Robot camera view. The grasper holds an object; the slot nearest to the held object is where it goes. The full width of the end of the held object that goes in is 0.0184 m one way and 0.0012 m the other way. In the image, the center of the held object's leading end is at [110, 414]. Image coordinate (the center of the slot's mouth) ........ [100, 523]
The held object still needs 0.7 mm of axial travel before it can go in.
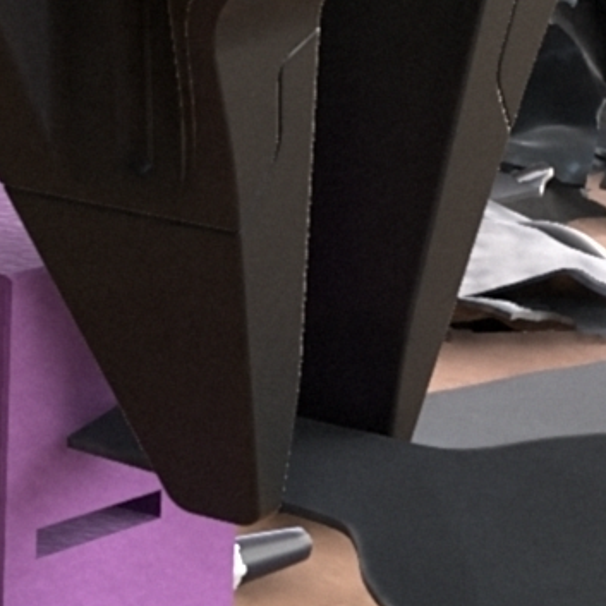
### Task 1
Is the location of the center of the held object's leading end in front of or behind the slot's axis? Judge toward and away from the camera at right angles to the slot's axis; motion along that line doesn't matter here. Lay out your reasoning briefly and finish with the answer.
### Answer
Leading end at [110, 414], slot at [100, 523]
Gap along the axis ≈ 0.7 mm
Pushed straight in, it lands at [104, 413]
Its miss has a component of 21.9 px toward the viewer
Scale that way ≈ 5.88 px/mm
Offset = 21.9 / 5.88 = 3.7 mm
Answer: in front

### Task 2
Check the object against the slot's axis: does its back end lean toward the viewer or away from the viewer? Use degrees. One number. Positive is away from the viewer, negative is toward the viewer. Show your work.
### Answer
Leading end at [110, 414]
50 mm back along its center line: [520, 522]
If it were straight, that would be at [530, 512]
The difference has a component of 7.3 px toward the viewer
At about 5.36 px/mm, that's 7.3 / 5.36 = 1.4 mm
Its back end leans asin(1.4 / 50) = 2° that way, so its leading end points away from the viewer
Answer: -2

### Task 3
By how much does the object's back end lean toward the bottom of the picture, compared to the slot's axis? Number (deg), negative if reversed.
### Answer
1

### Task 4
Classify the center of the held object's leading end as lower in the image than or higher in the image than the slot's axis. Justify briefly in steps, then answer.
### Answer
Leading end at [110, 414], slot at [100, 523]
Gap along the axis ≈ 0.7 mm
Pushed straight in, it lands at [104, 413]
Its miss has a component of 107.8 px toward the top of the picture
Scale that way ≈ 9.93 px/mm
Offset = 107.8 / 9.93 = 10.9 mm
Answer: higher

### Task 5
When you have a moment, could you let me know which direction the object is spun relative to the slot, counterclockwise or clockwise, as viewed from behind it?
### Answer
Counterclockwise

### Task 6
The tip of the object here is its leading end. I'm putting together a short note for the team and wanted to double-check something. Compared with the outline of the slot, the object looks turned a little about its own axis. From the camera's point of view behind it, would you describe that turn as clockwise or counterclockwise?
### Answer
Counterclockwise

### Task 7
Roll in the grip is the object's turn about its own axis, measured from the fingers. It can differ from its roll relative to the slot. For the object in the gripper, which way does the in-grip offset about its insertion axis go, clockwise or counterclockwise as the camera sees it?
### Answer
counterclockwise

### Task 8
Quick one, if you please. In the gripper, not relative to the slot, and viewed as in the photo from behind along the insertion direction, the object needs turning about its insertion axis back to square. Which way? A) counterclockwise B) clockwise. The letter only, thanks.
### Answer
B
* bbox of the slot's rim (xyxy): [35, 488, 162, 559]
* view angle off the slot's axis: 54°
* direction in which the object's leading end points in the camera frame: [-0.81, -0.19, 0.56]
